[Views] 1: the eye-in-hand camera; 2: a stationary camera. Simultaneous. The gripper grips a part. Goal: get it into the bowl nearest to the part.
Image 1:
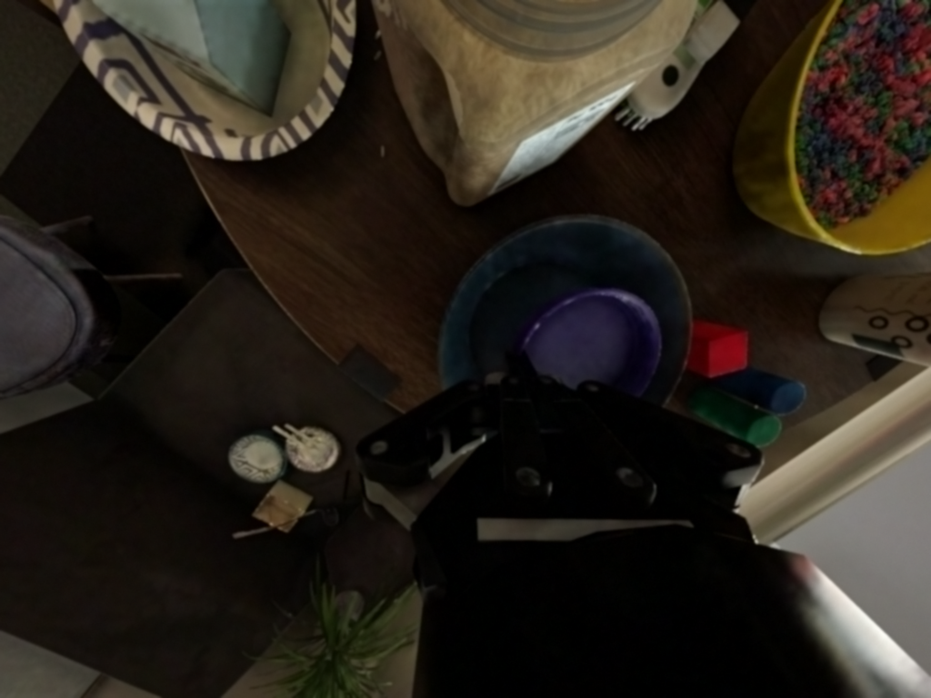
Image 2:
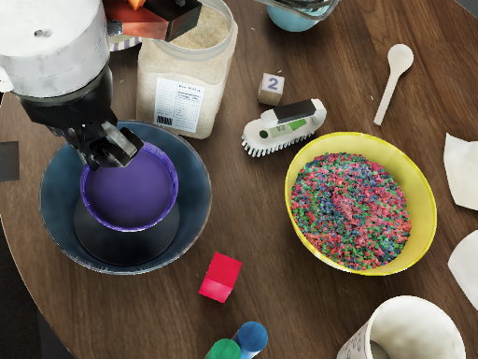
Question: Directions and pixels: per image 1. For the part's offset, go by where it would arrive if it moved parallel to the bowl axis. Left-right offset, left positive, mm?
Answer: -1.9 mm
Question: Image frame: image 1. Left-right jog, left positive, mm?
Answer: 1.9 mm
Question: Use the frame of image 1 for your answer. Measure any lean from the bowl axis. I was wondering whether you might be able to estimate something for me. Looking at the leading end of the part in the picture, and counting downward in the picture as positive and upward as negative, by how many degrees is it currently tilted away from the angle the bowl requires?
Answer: -6°
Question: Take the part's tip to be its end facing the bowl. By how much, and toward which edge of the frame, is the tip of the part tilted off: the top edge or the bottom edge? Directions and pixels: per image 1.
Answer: 6° toward the top edge
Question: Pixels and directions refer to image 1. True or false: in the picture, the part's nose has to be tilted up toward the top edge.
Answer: False
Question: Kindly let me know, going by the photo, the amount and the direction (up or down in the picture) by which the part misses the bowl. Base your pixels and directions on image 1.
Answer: Up, 1.8 mm
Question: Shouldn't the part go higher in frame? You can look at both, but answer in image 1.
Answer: No
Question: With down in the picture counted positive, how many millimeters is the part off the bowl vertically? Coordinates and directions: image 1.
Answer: -1.8 mm
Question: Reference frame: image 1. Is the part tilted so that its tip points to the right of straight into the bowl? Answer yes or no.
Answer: no
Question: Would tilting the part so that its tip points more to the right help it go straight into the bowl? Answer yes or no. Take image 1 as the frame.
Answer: yes
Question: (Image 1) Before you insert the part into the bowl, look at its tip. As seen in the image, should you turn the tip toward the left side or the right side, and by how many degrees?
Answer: The right side, 6 degrees
